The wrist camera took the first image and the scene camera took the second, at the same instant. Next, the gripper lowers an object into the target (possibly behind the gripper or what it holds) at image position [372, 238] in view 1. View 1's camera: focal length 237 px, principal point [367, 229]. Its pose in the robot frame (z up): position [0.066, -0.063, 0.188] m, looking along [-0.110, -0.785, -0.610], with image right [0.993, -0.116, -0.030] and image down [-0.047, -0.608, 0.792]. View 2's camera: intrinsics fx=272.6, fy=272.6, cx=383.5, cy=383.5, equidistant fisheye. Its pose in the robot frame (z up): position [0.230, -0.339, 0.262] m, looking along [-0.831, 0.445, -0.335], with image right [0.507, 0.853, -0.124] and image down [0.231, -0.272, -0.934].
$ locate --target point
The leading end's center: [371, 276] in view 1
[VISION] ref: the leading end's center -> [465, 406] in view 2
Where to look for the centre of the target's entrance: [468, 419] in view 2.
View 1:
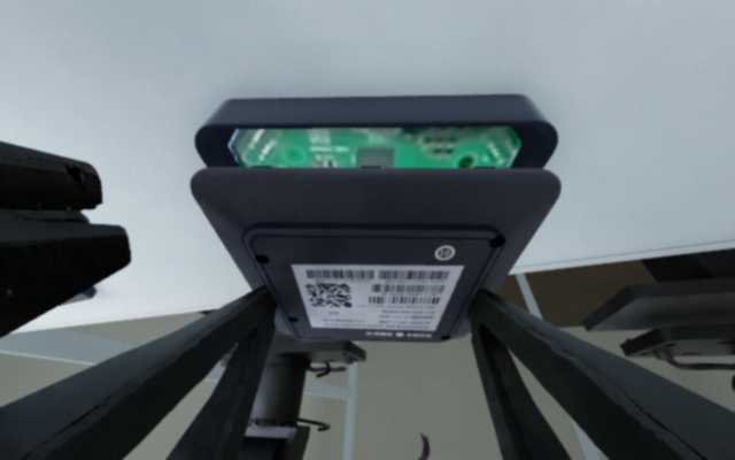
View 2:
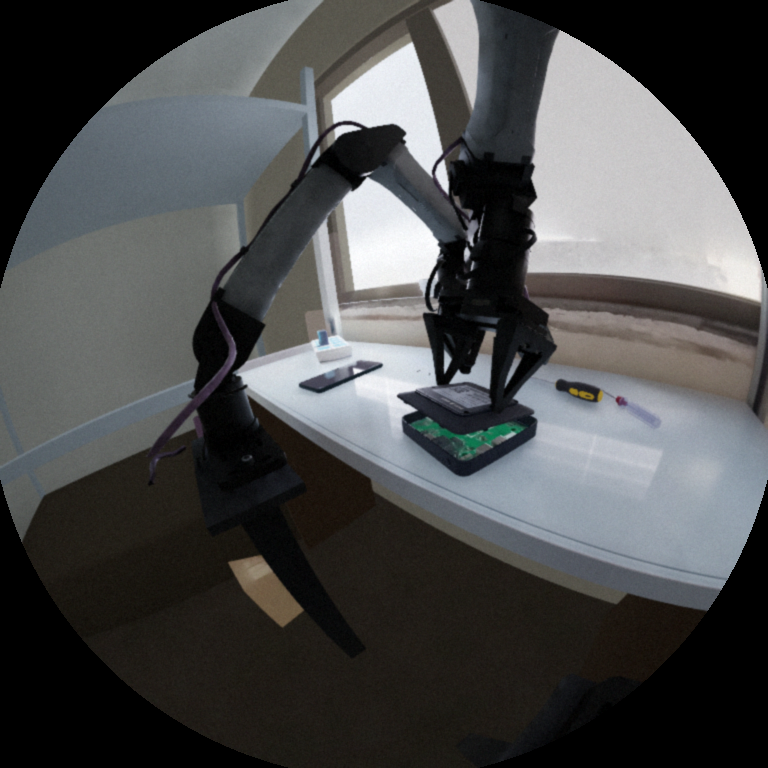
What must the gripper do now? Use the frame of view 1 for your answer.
Tilt the object's back end 9° farther from the camera, pivoting on its leading end. Move the object 5 mm closer to the camera. Then guide it straight in.
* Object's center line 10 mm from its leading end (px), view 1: [371, 296]
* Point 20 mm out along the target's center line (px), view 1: [371, 278]
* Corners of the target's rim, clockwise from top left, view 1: [184, 130], [568, 124], [459, 289], [291, 286]
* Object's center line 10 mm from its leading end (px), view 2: [466, 397]
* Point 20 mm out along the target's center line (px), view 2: [468, 401]
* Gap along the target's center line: 16 mm
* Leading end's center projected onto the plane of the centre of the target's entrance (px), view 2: [465, 420]
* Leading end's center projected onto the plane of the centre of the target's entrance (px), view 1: [372, 245]
